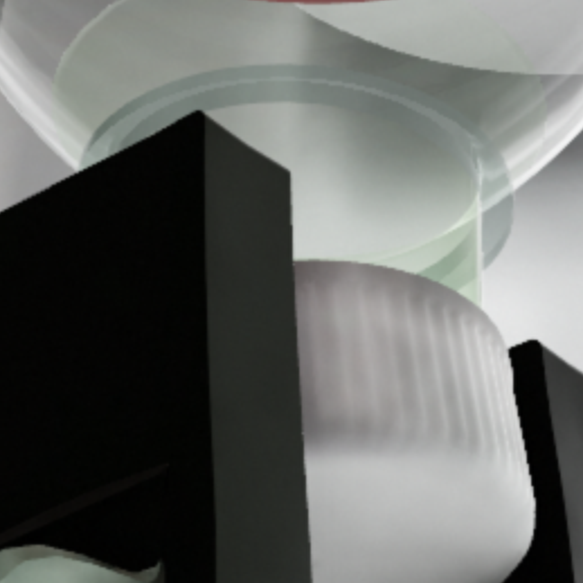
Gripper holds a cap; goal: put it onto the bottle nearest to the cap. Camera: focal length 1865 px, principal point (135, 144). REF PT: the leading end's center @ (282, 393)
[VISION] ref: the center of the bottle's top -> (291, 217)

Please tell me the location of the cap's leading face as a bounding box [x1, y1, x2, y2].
[56, 259, 508, 504]
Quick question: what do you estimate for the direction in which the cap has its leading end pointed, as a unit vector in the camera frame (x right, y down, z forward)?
[-0.05, -0.77, 0.64]
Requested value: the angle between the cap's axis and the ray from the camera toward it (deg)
58.3°
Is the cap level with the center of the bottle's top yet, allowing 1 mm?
no
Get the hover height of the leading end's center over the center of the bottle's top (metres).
0.012 m
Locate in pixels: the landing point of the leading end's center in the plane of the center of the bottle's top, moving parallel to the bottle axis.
(290, 221)
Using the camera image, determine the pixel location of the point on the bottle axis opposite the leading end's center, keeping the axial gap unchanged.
(282, 390)
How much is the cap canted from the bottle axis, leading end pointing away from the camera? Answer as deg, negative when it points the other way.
3.5
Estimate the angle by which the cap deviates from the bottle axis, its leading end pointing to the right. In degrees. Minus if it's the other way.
-8.0
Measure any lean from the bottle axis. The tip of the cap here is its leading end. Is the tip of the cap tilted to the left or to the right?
The tip is tilted to the left.
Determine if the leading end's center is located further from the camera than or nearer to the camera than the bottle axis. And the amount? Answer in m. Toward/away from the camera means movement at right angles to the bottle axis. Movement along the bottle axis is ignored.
0.000 m
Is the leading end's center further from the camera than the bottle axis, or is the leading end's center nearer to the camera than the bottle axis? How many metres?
0.000 m
